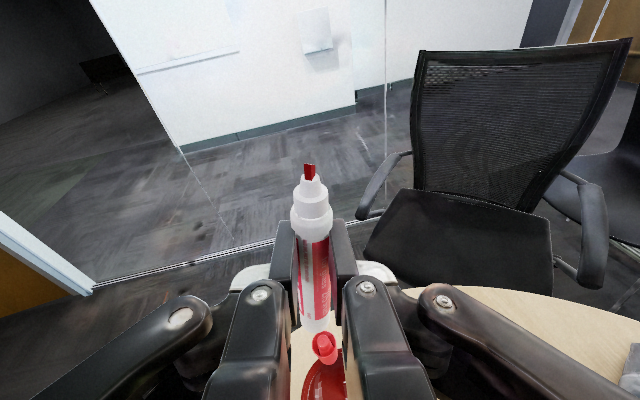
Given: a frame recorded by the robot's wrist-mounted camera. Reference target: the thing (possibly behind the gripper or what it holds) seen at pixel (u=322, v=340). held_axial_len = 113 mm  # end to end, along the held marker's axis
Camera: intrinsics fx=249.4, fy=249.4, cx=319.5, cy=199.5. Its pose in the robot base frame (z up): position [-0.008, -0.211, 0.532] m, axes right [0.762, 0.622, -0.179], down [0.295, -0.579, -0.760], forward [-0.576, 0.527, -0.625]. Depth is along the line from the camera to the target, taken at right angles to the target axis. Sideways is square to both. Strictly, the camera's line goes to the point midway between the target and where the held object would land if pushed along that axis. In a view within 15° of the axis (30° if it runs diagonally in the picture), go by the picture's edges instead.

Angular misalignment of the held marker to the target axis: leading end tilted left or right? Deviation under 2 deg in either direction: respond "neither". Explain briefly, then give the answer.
Leading end at [315, 318]
50 mm back along its center line: [313, 271]
If it were straight, that would be at [296, 272]
The difference has a component of 16.2 px right
At about 2.05 px/mm, that's 16.2 / 2.05 = 7.9 mm
Its back end leans asin(7.9 / 50) = 9° that way, so its leading end points left
Final answer: left

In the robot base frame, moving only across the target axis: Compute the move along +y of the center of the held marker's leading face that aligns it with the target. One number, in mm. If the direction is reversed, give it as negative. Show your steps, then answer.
Move right ≈ -1.1 mm, along [0.46, 0.89, 0.00]
Move farther from the camera ≈ 3.6 mm, along [-0.89, 0.46, 0.00]
y: -1.1 × 0.89 + 3.6 × 0.46 = 0.7 mm
Final answer: 0.7

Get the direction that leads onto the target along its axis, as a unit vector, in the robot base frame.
[0.00, 0.00, -1.00]

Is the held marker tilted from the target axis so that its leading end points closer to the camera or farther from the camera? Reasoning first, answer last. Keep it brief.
Leading end at [315, 318]
50 mm back along its center line: [313, 271]
If it were straight, that would be at [296, 272]
The difference has a component of 6.0 px closer to the camera
At about 1.66 px/mm, that's 6.0 / 1.66 = 3.6 mm
Its back end leans asin(3.6 / 50) = 4° that way, so its leading end points farther from the camera
Final answer: farther

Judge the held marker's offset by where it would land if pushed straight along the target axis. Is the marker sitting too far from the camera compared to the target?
No

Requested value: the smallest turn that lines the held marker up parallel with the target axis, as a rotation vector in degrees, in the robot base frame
[6, -8, 0]

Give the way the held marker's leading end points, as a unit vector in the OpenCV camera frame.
[0.01, 0.77, 0.64]

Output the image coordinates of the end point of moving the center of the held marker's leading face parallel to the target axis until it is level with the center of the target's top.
[325, 344]

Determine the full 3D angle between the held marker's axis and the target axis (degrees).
10
